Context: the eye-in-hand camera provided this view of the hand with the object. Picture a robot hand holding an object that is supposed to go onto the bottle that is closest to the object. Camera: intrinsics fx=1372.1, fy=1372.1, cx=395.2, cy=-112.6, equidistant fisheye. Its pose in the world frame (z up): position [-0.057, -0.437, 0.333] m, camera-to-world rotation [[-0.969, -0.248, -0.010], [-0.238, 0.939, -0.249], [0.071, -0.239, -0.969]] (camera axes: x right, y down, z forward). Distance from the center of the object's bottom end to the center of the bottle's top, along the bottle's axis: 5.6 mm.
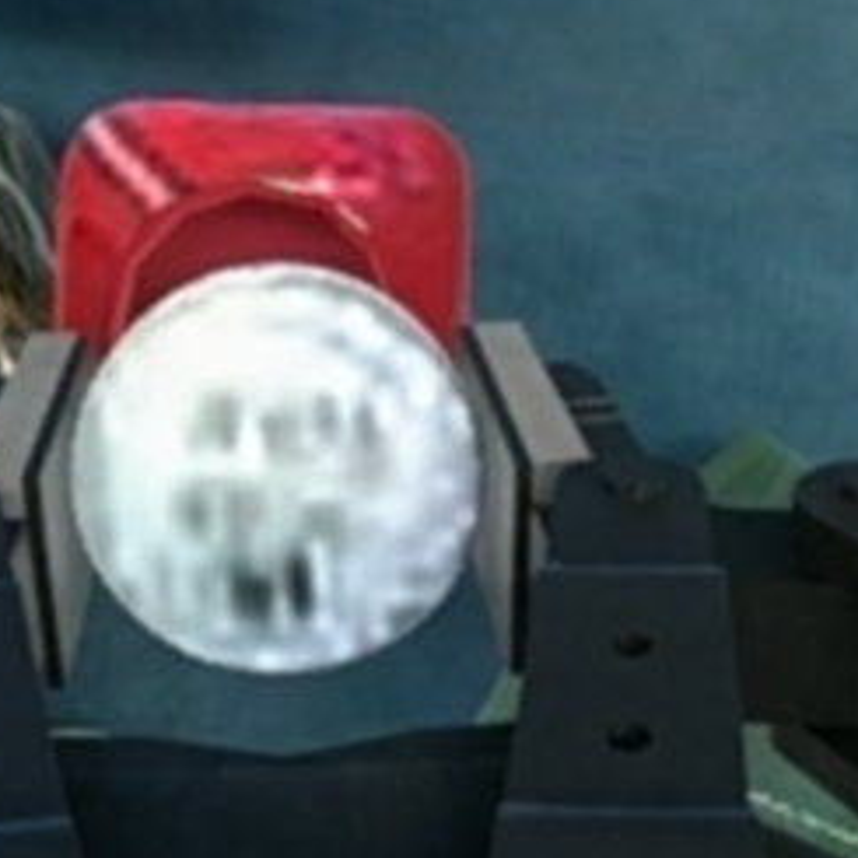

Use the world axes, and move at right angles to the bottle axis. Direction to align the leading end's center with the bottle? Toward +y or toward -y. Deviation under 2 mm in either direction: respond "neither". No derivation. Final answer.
-y

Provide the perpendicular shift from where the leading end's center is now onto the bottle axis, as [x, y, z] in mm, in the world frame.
[5.7, -11.0, 0.0]

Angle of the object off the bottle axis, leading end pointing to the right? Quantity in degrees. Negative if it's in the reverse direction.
0

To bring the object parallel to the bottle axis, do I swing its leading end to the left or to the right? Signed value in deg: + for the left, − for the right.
0
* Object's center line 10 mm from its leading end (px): (278, 470)
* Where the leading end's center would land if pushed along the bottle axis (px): (280, 442)
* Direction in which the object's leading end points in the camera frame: [-0.07, 0.22, 0.97]

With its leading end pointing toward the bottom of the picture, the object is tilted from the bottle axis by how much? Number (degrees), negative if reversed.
-1

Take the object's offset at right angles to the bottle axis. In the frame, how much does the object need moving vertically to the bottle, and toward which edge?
12 mm, toward the top edge

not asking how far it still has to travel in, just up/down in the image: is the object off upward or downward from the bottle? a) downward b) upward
a
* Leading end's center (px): (279, 451)

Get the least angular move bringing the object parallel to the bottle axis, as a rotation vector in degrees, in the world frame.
[1, 0, 0]

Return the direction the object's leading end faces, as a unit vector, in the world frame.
[0.01, -0.02, -1.00]
